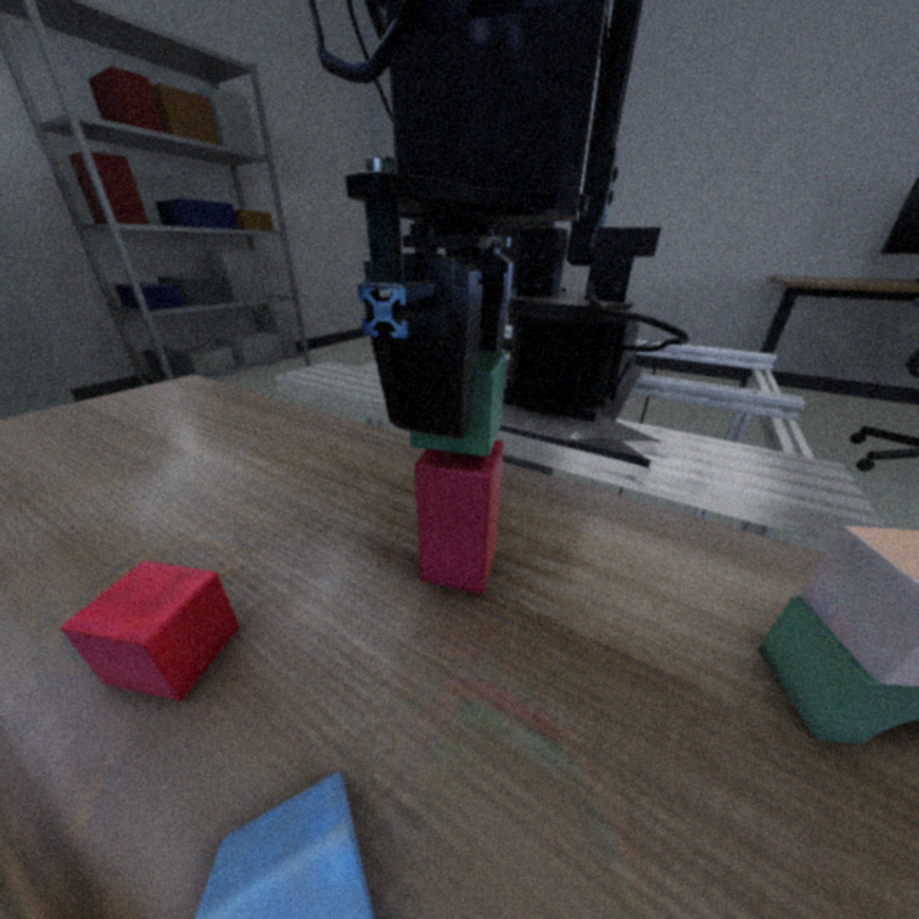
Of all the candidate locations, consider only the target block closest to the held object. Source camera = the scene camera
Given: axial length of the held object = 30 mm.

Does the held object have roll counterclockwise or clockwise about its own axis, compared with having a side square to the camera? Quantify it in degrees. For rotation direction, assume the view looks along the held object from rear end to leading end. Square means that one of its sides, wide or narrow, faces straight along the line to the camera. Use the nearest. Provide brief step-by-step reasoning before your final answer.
Across its leading end, its midline runs from (422, 431) to (495, 439)
Square to the camera, that would run from (420, 435) to (496, 435)
So it's rolled about 14° clockwise
=> 14° clockwise

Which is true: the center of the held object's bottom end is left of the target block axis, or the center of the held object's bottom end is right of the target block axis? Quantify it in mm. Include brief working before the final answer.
Leading end at (458, 435), target block at (461, 451)
Gap along the axis ≈ 5.7 mm
Pushed straight on, it lands at (458, 448)
Its miss has a component of 3.2 px left
Scale that way ≈ 2.54 px/mm
Offset = 3.2 / 2.54 = 1.3 mm
=> 1.3 mm left

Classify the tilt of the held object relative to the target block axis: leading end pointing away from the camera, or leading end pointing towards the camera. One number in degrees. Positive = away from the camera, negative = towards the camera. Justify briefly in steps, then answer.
Leading end at (458, 435)
10 mm back along its center line: (458, 411)
If it were straight, that would be at (458, 411)
The difference has a component of 0.1 px towards the camera
At about 1.0 px/mm, that's 0.1 / 1.0 = 0.1 mm
Its rear end leans asin(0.1 / 10) = 1° that way, so its leading end points away from the camera
=> 1

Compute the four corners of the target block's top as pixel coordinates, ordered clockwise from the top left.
(437, 431), (504, 439), (491, 475), (412, 463)

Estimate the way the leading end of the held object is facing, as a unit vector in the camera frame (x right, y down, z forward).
[-0.01, 0.87, 0.50]

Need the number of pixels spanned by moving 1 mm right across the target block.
2.6
